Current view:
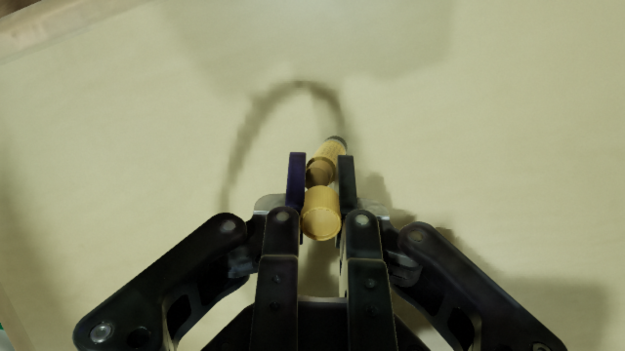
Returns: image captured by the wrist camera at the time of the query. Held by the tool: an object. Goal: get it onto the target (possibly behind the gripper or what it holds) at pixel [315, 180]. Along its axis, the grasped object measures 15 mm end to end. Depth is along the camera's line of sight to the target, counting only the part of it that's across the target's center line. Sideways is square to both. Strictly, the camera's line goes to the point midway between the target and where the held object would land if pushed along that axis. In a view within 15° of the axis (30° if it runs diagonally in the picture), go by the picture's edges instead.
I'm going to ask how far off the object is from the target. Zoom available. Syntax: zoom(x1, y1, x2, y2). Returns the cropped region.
zoom(270, 140, 370, 240)
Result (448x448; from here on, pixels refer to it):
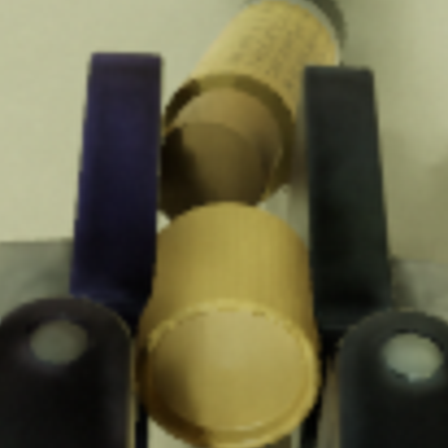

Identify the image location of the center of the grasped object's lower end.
[227, 275]

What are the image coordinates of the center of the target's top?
[205, 178]

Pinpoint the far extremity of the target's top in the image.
[179, 228]

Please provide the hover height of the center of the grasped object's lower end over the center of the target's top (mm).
16.3 mm

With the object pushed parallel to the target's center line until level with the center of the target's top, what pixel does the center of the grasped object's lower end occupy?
[255, 217]

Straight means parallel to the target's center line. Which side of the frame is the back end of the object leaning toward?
Right

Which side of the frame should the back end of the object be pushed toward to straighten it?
Left

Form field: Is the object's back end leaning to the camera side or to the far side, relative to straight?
The back end leans 8.1° to the far side.

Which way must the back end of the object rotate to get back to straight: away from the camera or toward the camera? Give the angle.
Toward the camera, 8.1°

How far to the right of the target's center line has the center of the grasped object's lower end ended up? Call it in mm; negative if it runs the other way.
+6.1

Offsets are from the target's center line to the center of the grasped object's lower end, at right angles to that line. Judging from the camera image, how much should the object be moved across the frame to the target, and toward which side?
6.1 mm toward the left

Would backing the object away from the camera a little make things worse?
Yes

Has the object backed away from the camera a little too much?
Yes
